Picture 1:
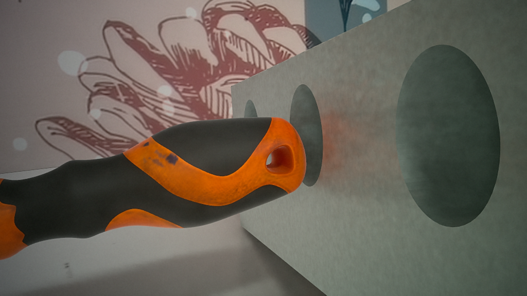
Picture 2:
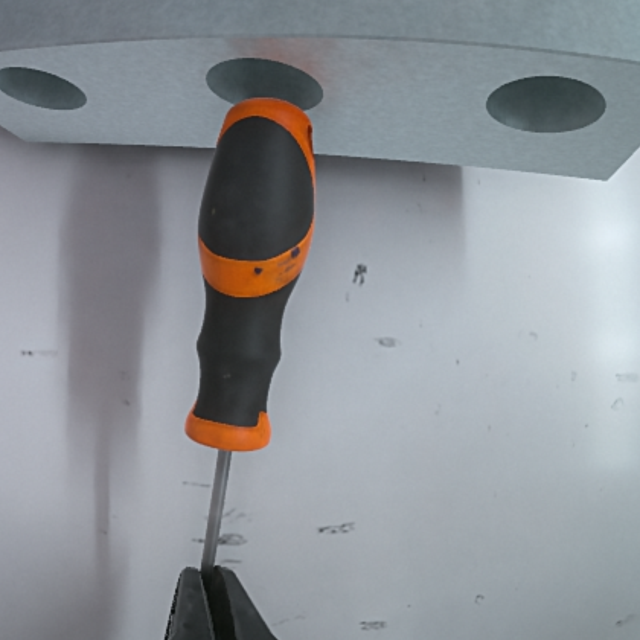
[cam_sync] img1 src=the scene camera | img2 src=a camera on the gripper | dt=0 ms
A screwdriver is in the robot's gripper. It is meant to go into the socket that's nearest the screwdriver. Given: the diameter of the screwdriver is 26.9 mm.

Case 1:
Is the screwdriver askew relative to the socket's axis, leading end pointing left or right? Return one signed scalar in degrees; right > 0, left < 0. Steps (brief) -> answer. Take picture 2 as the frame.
Leading end at (271,101)
50 mm back along its center line: (243,313)
If it were straight, that would be at (237,313)
The difference has a component of 6.1 px right
At about 4.49 px/mm, that's 6.1 / 4.49 = 1.4 mm
Its tail end leans asin(1.4 / 50) = 2° that way, so its leading end points left
So: -2
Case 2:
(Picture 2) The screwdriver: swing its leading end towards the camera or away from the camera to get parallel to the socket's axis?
Away
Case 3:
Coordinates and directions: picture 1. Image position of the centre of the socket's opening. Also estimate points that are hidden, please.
(304,135)
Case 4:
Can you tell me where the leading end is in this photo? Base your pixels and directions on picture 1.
(301,150)
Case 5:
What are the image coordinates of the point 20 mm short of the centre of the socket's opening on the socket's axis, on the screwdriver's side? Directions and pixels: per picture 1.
(233,141)
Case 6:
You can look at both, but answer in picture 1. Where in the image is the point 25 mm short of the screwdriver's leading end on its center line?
(211,171)
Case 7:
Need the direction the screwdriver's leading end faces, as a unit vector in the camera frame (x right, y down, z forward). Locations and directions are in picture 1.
[0.95, -0.21, 0.22]
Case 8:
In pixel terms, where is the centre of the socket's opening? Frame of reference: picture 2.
(264,88)
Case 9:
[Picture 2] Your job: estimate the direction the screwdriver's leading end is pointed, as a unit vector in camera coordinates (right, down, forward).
[0.14, -0.99, 0.05]
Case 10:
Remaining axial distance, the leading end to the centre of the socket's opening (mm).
1.6 mm
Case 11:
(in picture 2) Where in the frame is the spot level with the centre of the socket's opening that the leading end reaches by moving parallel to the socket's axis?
(272,95)
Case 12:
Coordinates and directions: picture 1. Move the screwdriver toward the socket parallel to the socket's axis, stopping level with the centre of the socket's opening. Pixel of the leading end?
(306,150)
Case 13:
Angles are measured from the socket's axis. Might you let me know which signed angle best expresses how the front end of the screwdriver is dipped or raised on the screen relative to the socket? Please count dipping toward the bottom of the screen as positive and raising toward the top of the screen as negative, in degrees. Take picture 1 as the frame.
-8°
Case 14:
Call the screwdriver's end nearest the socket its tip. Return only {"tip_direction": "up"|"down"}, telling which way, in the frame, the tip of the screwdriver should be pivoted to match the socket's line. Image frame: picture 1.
{"tip_direction": "down"}
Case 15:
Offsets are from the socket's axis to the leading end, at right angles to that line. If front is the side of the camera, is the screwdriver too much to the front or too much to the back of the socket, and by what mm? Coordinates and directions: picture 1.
Too much to the front, 0.9 mm.
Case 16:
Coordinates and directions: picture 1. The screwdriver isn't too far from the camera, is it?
No, it isn't.
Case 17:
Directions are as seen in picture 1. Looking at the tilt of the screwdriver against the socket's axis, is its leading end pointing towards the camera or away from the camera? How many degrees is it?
1° towards
